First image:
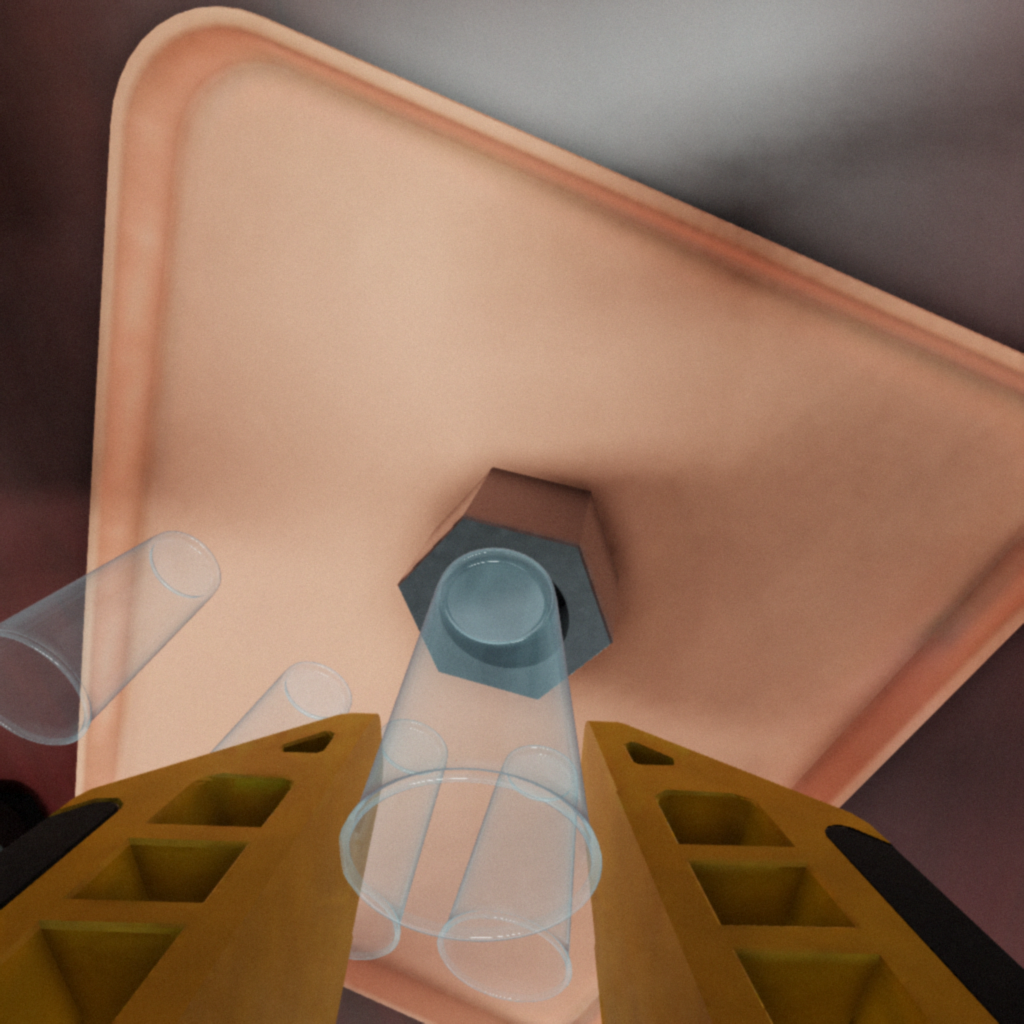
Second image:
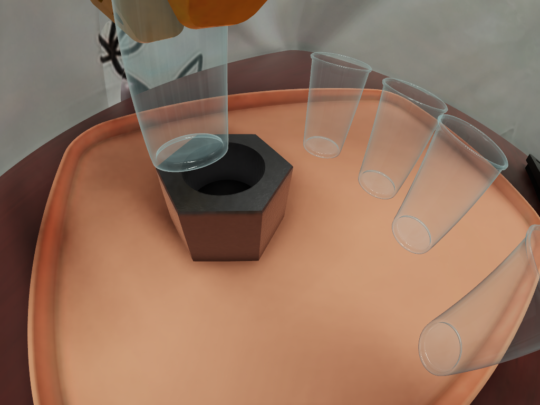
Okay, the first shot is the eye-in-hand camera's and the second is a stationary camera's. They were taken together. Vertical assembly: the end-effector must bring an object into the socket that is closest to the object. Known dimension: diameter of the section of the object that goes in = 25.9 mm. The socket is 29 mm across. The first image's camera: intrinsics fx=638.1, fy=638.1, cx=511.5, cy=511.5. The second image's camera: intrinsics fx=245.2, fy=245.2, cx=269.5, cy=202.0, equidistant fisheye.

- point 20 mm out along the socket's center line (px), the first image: (480, 674)

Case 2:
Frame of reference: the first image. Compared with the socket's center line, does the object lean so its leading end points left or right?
left
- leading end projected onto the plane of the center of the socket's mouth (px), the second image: (194, 178)
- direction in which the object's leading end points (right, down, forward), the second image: [0.01, 0.78, 0.62]
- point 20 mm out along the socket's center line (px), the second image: (220, 112)

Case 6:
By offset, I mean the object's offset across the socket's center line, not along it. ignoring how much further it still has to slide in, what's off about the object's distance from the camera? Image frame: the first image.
it's too close

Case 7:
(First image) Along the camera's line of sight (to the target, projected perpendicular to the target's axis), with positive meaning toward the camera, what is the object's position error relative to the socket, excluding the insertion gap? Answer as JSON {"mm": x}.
{"mm": 11}
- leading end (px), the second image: (189, 151)
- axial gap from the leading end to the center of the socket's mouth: 1.0 cm
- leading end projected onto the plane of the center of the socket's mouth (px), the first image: (507, 571)
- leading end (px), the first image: (496, 598)
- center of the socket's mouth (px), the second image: (223, 165)
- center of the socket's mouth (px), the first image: (502, 614)
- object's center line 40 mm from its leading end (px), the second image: (171, 13)
